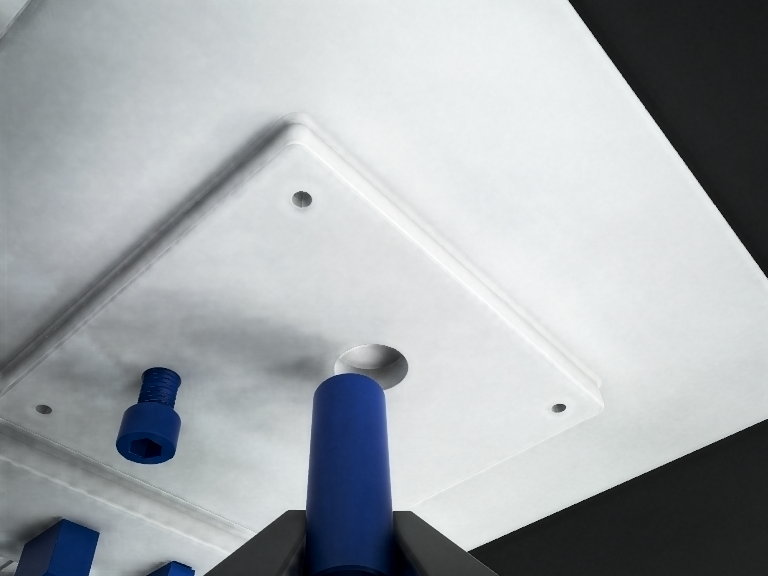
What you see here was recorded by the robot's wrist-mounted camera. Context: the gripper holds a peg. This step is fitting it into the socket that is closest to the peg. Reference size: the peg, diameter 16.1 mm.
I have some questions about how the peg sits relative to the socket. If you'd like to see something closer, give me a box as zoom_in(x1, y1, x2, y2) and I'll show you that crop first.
zoom_in(150, 156, 570, 576)
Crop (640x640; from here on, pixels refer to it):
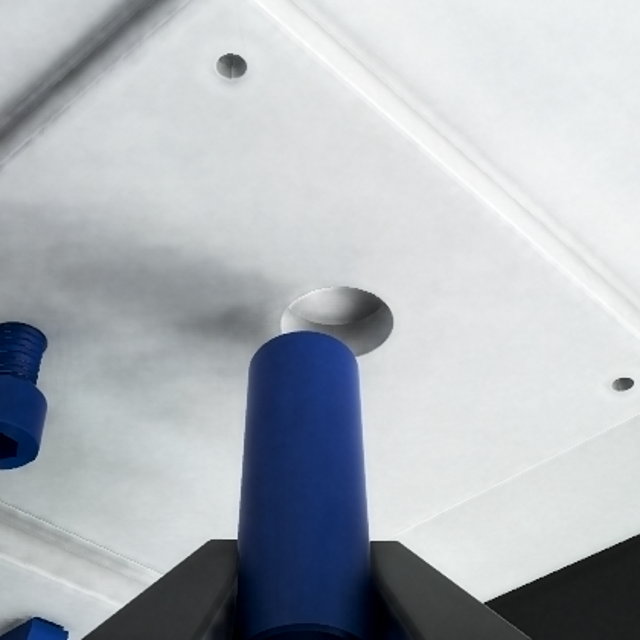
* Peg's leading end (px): [303, 371]
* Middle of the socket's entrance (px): [337, 325]
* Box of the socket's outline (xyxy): [282, 287, 392, 360]
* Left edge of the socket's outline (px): [281, 327]
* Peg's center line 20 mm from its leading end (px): [303, 474]
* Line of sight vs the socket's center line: 50°
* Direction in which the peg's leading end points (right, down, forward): [-0.04, -0.53, 0.84]
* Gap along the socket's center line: 11.2 mm
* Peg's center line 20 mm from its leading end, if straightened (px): [305, 492]
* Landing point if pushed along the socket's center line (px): [303, 313]

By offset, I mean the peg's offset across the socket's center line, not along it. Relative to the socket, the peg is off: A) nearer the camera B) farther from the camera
A

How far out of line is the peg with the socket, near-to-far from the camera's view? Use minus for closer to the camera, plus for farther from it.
-2.9 mm

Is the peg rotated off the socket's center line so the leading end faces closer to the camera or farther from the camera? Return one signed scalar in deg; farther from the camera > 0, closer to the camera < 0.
11

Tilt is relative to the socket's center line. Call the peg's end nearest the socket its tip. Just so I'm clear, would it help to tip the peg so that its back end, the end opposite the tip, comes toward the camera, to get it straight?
No
